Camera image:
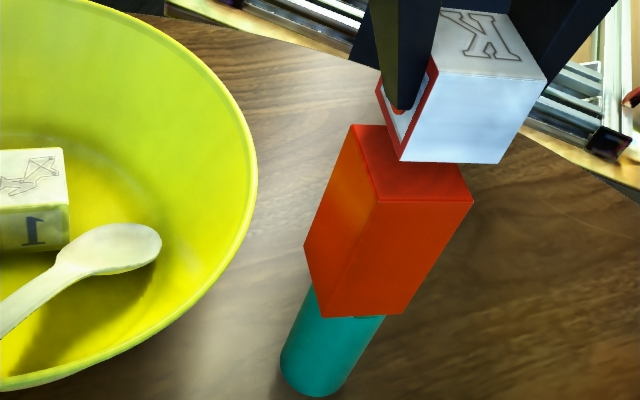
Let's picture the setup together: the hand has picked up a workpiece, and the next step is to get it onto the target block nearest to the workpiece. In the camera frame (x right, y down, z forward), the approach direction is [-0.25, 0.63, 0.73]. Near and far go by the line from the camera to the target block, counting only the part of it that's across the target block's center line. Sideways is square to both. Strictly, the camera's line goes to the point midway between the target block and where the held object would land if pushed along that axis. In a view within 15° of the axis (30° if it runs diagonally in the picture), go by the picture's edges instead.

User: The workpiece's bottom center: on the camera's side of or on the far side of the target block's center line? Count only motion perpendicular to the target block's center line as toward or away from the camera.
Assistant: Far side

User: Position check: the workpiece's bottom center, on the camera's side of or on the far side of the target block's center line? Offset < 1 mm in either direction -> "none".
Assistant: Far side

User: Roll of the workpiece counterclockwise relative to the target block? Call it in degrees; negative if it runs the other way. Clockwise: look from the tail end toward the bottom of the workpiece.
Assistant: -1.5

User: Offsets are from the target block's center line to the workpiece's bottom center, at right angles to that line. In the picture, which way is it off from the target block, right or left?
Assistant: right

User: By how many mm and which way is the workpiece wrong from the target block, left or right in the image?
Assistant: 1.1 mm right

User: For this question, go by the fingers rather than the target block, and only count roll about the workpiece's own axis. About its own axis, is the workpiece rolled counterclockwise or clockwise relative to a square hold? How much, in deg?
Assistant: Clockwise, 1.1 degrees

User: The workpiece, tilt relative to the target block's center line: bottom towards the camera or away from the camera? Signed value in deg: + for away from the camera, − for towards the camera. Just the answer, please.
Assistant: -0.5

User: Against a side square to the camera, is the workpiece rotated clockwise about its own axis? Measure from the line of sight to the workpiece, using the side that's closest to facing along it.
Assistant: No

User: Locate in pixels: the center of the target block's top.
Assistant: x=412, y=161

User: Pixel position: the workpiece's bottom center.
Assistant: x=434, y=127

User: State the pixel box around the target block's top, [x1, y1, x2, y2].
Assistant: [350, 121, 476, 202]

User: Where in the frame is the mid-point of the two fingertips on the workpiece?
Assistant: x=456, y=104

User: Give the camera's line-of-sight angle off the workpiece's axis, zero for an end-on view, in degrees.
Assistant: 52.7 degrees

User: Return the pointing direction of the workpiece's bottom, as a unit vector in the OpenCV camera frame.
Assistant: [-0.23, 0.65, 0.73]

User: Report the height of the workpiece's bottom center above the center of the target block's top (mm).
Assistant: 5.3 mm

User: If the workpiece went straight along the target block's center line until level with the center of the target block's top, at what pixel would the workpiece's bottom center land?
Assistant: x=427, y=140
